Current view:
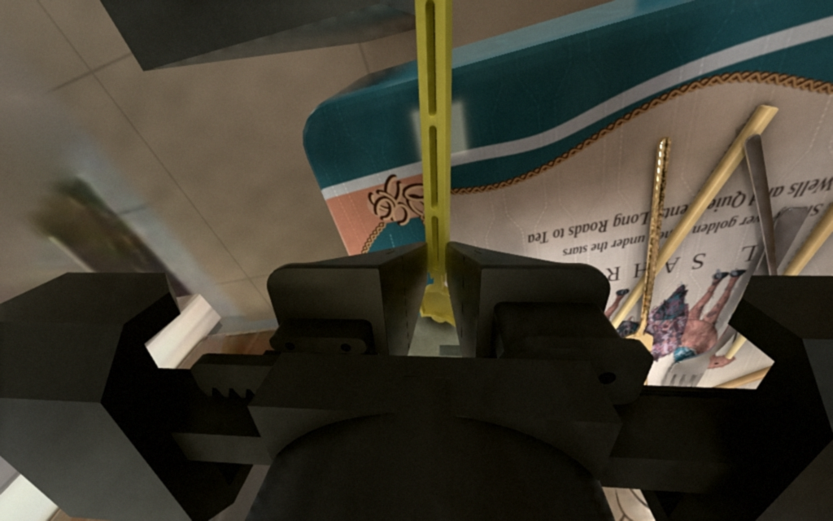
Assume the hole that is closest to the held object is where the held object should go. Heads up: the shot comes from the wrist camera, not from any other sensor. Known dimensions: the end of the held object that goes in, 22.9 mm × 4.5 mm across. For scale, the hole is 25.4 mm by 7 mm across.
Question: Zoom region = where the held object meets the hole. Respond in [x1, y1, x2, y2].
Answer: [310, 180, 540, 410]
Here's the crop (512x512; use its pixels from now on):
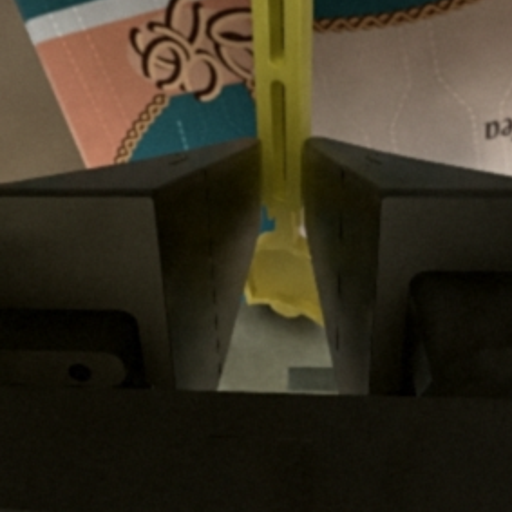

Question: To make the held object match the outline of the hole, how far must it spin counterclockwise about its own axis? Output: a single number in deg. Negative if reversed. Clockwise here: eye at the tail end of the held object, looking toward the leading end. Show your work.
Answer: Across its leading end, its midline runs from (250, 298) to (328, 322)
Matched to the hole, that would run from (246, 308) to (330, 312)
So it's rolled about 18° clockwise
Answer: 18

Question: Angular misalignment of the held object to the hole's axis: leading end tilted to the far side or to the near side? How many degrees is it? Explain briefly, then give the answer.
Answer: Leading end at (288, 310)
50 mm back along its center line: (285, 142)
If it were straight, that would be at (267, 140)
The difference has a component of 2.8 px to the near side
At about 2.68 px/mm, that's 2.8 / 2.68 = 1.0 mm
Its tail end leans asin(1.0 / 50) = 1° that way, so its leading end points to the far side
Answer: far side, 1°

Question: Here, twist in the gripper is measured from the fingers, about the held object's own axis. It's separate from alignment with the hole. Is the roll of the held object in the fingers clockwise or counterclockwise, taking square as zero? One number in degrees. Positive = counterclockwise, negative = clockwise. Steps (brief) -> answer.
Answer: Across its leading end, its midline runs from (250, 298) to (328, 322)
Square in the fingers, that would run from (246, 309) to (330, 311)
So it's rolled about 20° clockwise
Answer: -20

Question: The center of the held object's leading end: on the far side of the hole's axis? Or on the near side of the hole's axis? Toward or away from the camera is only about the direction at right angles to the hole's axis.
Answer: far side

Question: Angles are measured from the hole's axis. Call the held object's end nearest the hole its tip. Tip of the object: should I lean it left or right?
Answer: Right.

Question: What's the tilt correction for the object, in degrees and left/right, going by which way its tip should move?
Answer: 4° right

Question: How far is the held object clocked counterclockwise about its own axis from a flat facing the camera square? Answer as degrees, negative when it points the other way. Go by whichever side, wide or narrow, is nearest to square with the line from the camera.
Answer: -22

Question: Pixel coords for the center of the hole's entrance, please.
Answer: (341, 379)

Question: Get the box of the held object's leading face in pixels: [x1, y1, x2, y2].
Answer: [246, 292, 331, 329]

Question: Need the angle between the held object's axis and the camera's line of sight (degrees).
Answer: 42°

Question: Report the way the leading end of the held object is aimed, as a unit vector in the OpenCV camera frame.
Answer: [0.06, 0.80, 0.60]

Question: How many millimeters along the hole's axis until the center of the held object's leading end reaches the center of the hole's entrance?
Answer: 8.3 mm

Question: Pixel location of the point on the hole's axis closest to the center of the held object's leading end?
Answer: (340, 356)

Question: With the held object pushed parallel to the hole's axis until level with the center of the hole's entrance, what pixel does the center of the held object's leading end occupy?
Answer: (291, 332)
